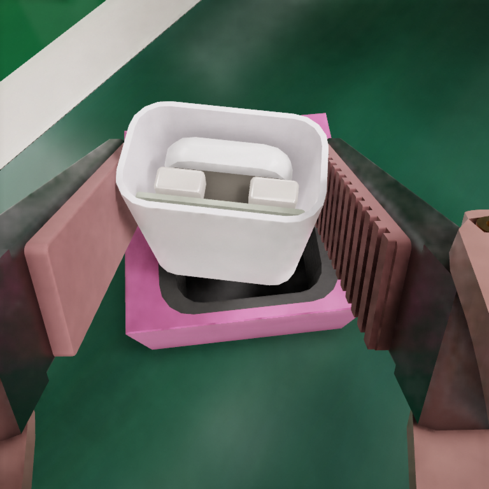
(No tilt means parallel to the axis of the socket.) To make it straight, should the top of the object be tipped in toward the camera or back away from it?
It should be tipped 2 degrees in toward the camera.

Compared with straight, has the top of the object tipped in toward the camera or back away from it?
It has tipped 2 degrees back away from the camera.

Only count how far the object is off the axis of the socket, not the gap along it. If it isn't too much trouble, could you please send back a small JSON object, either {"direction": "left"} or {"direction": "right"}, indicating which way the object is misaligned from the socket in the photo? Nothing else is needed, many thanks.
{"direction": "left"}

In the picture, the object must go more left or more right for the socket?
More right

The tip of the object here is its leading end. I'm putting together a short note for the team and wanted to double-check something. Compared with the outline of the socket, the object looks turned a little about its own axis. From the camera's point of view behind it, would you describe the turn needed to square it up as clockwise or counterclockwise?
Counterclockwise

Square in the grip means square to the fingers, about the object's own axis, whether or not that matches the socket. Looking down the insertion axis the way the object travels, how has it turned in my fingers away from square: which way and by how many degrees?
Clockwise, 8 degrees

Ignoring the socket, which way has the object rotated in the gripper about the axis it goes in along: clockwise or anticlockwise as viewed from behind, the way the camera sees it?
clockwise

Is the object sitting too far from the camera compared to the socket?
Yes

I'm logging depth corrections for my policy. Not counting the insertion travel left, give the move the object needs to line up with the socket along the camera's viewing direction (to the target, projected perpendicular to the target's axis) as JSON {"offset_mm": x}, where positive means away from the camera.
{"offset_mm": -3}

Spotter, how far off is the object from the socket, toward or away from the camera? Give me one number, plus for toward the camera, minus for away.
-3 mm
